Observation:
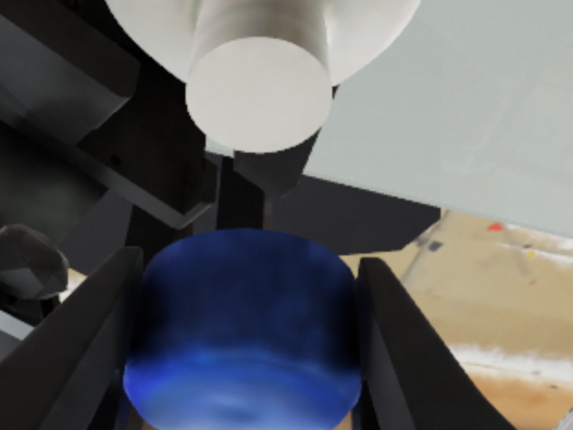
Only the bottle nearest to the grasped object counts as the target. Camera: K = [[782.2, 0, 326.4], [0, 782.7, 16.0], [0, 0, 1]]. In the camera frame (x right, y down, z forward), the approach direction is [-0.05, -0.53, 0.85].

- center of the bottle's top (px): (259, 97)
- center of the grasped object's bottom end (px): (250, 289)
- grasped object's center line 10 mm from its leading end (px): (245, 364)
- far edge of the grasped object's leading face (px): (248, 341)
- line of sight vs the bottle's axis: 38°
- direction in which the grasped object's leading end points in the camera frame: [-0.01, -0.65, 0.76]
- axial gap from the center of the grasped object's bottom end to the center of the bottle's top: 33.6 mm
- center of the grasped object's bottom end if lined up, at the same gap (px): (253, 259)
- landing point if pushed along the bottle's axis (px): (257, 124)

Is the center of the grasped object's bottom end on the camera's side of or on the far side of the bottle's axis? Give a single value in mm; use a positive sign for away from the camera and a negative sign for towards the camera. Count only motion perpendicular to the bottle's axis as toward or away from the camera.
5.8

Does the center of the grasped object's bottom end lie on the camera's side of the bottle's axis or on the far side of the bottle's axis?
far side

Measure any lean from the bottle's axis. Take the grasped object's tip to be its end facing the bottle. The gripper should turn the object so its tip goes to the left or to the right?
So the tip goes to the left.

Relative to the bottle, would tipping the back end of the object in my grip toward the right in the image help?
Yes

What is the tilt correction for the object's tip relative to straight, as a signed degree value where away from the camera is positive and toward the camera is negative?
+9°

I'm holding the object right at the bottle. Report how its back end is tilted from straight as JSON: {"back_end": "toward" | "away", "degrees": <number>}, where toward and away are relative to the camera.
{"back_end": "away", "degrees": 9}
